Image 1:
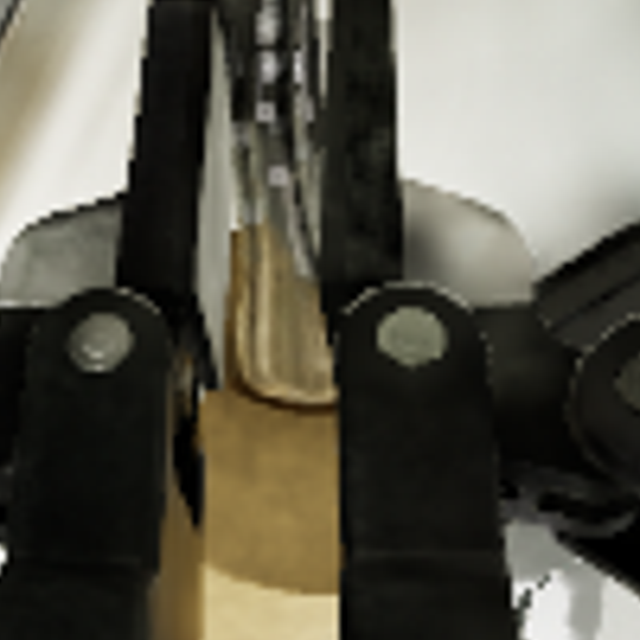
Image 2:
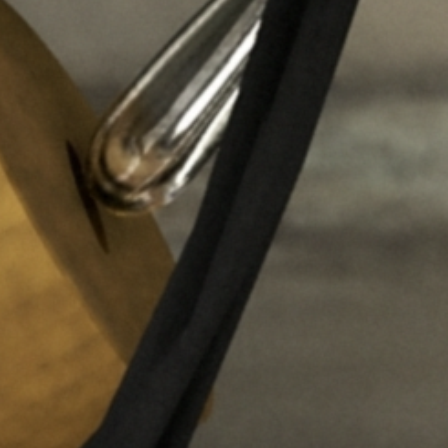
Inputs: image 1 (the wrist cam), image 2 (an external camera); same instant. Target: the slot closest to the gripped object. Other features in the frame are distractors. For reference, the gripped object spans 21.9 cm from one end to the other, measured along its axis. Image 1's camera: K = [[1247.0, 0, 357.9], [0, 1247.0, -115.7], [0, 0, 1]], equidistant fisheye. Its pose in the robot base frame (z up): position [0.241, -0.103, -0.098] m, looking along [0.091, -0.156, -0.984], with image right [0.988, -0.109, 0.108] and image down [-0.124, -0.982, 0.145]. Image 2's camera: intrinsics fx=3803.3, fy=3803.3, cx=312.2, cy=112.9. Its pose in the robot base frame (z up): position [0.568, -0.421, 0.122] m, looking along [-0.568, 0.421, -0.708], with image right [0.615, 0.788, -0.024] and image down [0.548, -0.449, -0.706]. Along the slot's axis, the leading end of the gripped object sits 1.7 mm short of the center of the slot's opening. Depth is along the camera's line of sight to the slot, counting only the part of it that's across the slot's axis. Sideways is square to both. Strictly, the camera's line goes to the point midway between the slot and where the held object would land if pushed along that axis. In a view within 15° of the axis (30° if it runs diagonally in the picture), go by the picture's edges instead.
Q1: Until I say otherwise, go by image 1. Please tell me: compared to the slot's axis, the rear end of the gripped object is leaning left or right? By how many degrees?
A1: left, 14°

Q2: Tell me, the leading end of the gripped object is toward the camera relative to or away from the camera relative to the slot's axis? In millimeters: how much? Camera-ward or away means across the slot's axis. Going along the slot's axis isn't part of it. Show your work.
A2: Image 1: leading end at (314, 399), slot at (293, 395)
Image 2: leading end at (98, 201), slot at (87, 196)
Let g be the gap along the axis, d the offset away from image 1's camera, and s the offset to the right in image 1
s ≈ 3.4 mm
In image 1 it looks 0.9 mm out along the axis: 0.59 g + 0.81 d - 0.01 s = 0.9
In image 2 it looks 1.1 mm out along the axis: 0.98 g + 0.09 d - 0.19 s = 1.1
Solving: g = 1.8 mm, d = -0.2 mm
So: toward, 0.2 mm

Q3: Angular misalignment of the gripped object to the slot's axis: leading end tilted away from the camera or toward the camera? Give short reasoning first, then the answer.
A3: Leading end at (314, 399)
50 mm back along its center line: (295, 250)
If it were straight, that would be at (413, 213)
The difference has a component of 69.7 px toward the camera
At about 5.17 px/mm, that's 69.7 / 5.17 = 13.5 mm
Its rear end leans asin(13.5 / 50) = 16° that way, so its leading end points away from the camera
So: away
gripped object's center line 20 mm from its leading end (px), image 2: (186, 97)
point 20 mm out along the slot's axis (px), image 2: (204, 131)
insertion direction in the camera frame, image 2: [-0.86, 0.48, 0.15]
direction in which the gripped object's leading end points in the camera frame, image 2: [-0.65, 0.76, 0.05]
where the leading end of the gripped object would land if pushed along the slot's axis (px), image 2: (88, 207)
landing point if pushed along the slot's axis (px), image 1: (311, 404)

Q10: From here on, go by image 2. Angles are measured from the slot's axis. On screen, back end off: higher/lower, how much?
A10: Higher, 20°
